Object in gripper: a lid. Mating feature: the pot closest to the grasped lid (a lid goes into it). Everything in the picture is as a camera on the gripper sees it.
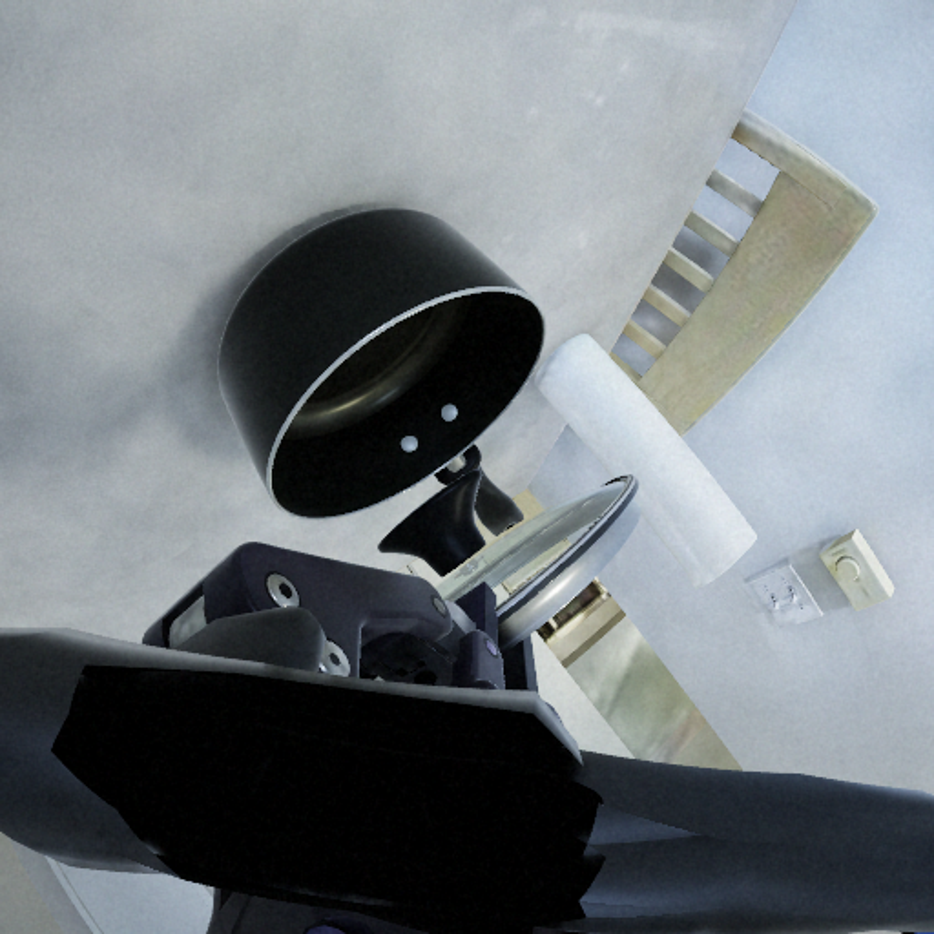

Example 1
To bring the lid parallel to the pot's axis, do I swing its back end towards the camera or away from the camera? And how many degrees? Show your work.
If it were straight, the lid would be seen about 74° from end-on
It's seen about 84° from end-on
Its back end leans 84 - 74 = 10° away from the camera, so its leading end points towards the camera
Answer: towards, 10°
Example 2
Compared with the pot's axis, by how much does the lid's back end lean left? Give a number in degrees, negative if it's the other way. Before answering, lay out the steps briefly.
Leading end at (422, 504)
50 mm back along its center line: (486, 589)
If it were straight, that would be at (484, 590)
The difference has a component of 0.8 px right
At about 2.17 px/mm, that's 0.8 / 2.17 = 0.4 mm
Its back end leans asin(0.4 / 50) = 0° that way
Answer: 0
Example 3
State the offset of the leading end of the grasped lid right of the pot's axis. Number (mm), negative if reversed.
-23.0
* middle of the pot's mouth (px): (419, 421)
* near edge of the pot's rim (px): (372, 338)
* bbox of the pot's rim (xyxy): [271, 292, 544, 519]
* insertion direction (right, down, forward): [-0.58, -0.76, 0.29]
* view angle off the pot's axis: 65°
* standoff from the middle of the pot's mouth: 35.5 mm
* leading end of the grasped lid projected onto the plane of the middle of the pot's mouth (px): (382, 448)
